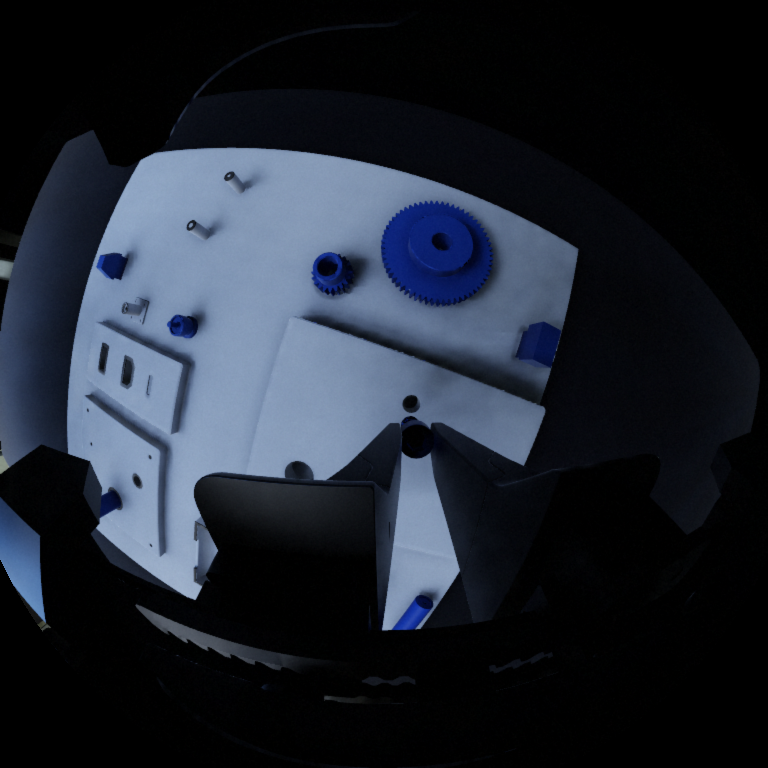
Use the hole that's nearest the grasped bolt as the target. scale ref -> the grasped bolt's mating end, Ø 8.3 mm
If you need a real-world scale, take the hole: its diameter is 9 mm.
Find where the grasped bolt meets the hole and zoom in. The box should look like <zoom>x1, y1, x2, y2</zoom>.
<zoom>370, 370, 470, 470</zoom>
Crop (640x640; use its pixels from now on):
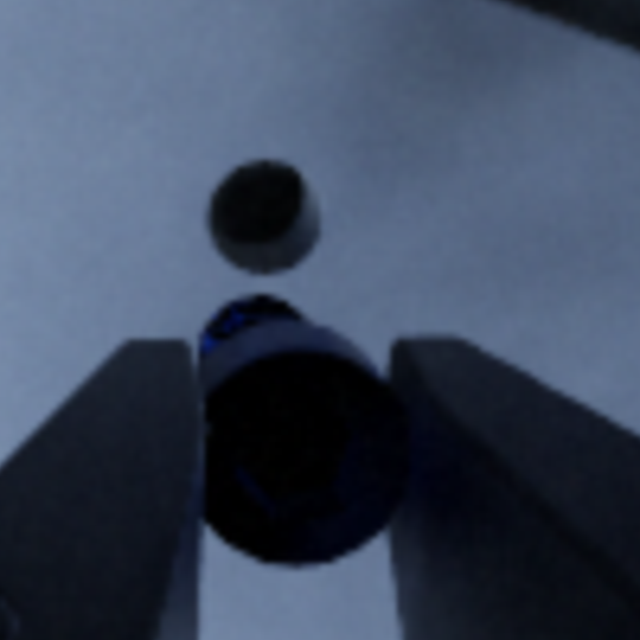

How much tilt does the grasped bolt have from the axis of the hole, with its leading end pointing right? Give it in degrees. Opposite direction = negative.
-1

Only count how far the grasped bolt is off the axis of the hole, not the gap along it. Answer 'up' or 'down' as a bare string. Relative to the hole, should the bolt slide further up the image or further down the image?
up

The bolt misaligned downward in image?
Yes

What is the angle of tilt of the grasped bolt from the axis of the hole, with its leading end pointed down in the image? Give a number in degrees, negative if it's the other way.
0
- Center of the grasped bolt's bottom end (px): [256, 350]
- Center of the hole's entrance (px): [266, 217]
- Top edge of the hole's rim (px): [267, 160]
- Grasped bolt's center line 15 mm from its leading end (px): [277, 402]
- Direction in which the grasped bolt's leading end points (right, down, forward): [0.00, -0.08, 1.00]

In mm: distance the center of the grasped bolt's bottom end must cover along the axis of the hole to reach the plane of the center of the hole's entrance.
Unclear when looking along the axis: probably 12 to 28 mm. A look from the side would help.
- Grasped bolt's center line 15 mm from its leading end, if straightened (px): [274, 401]
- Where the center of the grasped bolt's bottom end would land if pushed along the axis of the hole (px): [238, 303]
